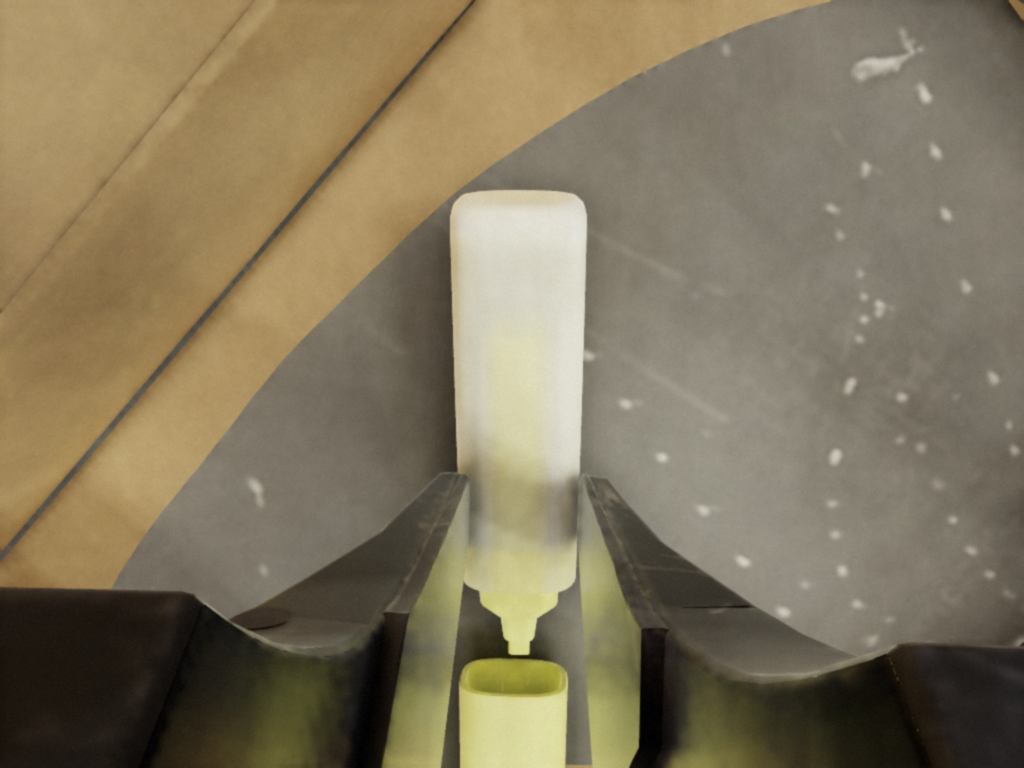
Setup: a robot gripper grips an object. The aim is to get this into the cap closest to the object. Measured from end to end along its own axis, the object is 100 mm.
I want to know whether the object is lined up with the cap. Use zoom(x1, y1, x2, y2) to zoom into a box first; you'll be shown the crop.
zoom(360, 480, 620, 740)
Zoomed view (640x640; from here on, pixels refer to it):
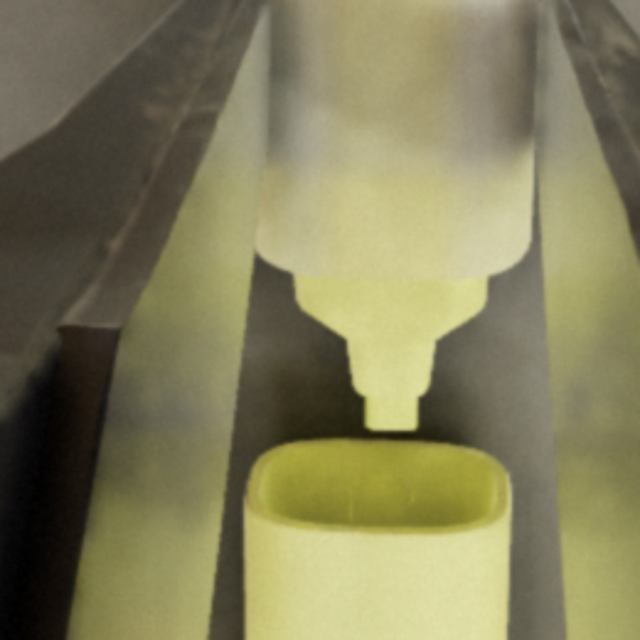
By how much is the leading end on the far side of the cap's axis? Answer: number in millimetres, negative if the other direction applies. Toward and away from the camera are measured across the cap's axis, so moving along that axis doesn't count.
0.9
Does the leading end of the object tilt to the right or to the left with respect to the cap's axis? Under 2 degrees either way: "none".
none
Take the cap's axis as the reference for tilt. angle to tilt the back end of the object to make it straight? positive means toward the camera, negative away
-16°
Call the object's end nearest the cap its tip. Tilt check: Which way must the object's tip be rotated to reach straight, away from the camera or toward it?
The tip must be rotated 16° toward the camera.
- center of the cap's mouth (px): (378, 484)
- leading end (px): (391, 425)
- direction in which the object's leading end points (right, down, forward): [0.00, 0.91, 0.42]
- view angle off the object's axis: 46 degrees
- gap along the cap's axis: 5.2 mm
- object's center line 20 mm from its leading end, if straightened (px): (393, 214)
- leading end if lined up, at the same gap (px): (379, 430)
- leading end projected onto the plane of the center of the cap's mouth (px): (390, 479)
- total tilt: 16 degrees
